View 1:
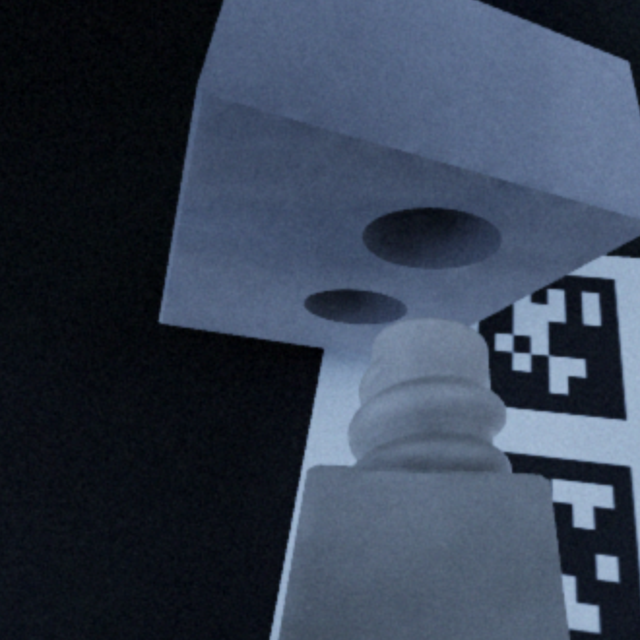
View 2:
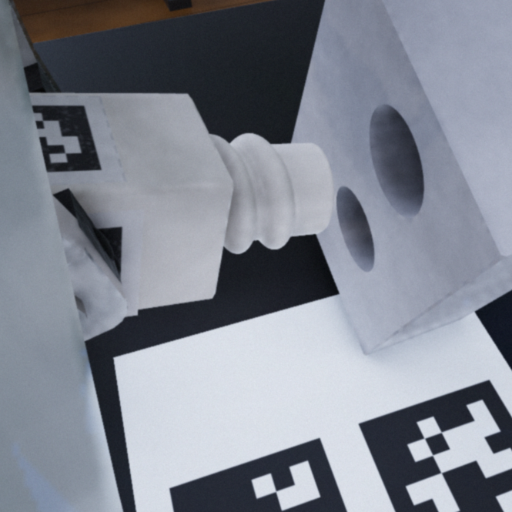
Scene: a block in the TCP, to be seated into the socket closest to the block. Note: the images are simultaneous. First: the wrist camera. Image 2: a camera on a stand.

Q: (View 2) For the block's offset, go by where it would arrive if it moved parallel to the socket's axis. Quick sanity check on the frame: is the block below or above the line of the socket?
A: Below
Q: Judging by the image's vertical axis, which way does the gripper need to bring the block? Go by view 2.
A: Up
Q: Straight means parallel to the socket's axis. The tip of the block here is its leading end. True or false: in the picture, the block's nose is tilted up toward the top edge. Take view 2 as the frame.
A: False
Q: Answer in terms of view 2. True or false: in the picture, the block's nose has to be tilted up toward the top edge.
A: True
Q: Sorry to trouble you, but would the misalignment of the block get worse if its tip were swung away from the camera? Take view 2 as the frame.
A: Yes
